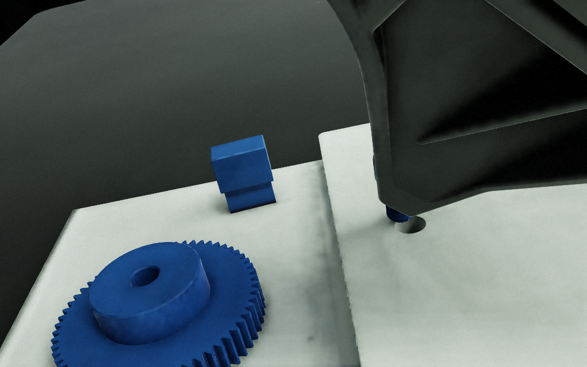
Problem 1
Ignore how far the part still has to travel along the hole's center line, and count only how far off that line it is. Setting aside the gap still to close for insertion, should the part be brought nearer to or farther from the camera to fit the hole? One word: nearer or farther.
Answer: nearer
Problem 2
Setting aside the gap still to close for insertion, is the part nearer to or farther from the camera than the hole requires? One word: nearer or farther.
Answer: farther
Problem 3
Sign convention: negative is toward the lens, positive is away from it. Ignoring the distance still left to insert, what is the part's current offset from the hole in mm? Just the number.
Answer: 3.7
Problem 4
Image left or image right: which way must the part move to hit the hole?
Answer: Image right
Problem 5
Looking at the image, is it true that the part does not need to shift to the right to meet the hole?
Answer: No
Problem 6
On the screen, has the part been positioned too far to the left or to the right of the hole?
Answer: It has been positioned too far to the left.
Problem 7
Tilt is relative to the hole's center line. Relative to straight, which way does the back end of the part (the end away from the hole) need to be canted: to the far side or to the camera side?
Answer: Far side
